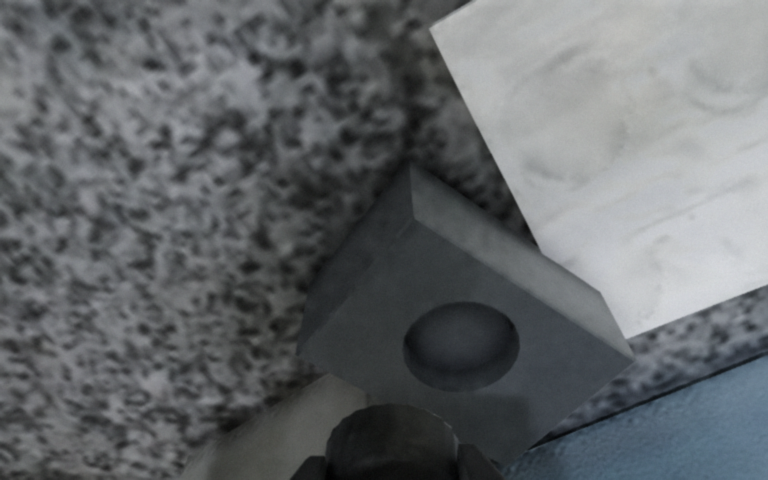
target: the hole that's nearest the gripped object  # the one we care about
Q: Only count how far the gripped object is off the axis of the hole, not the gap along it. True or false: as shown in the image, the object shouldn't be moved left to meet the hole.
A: True

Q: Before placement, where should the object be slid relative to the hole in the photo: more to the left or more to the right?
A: It should be slid more to the right.

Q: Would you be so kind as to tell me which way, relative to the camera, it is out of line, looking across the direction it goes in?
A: Toward the camera
